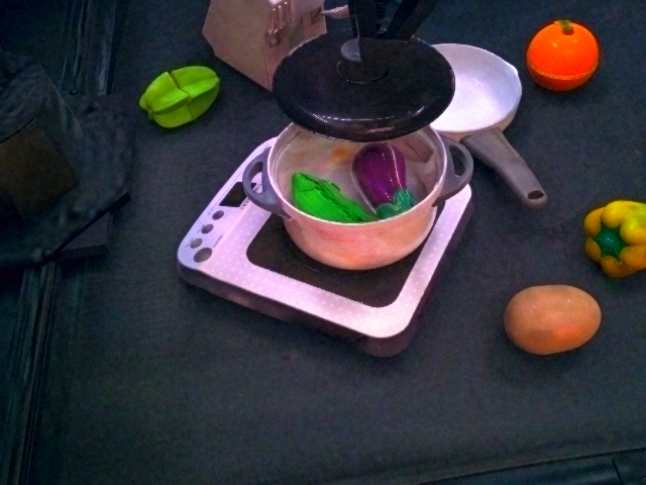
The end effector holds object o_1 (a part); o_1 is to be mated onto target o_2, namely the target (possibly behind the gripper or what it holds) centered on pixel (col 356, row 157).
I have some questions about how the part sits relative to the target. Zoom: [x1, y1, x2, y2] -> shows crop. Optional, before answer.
[130, 0, 510, 380]
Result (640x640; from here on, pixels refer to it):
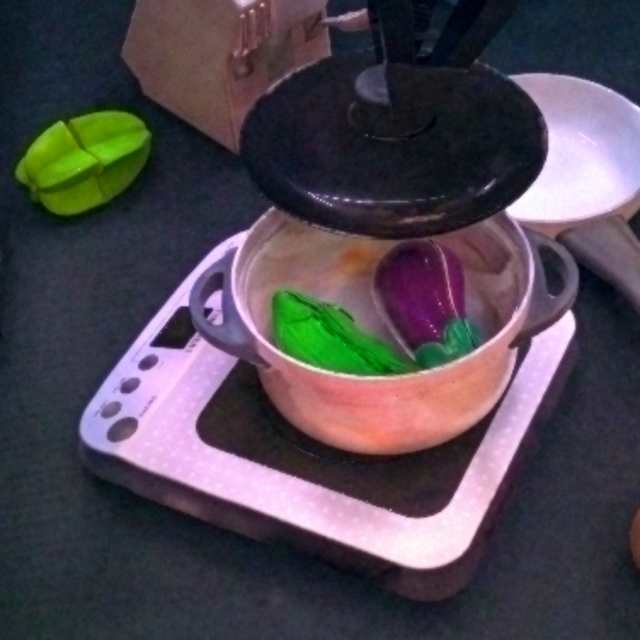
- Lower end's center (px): x=392, y=141
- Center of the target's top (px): x=380, y=265
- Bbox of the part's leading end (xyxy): [240, 58, 545, 240]
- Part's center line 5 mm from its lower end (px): x=392, y=130
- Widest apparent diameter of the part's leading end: 304 px
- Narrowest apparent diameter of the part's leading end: 182 px
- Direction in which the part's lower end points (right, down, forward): [0.05, 0.66, 0.75]
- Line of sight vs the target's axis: 47°
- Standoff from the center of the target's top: 35.7 mm
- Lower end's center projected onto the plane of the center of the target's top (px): x=395, y=215
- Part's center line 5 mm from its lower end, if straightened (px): x=391, y=130
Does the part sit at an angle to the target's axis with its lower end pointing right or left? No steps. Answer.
Left
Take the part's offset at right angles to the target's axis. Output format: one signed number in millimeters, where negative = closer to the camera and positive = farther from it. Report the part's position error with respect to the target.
29.1
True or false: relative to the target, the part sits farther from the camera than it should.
True
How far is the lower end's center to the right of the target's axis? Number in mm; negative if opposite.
6.4
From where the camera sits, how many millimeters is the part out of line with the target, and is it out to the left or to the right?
6.4 mm, to the right
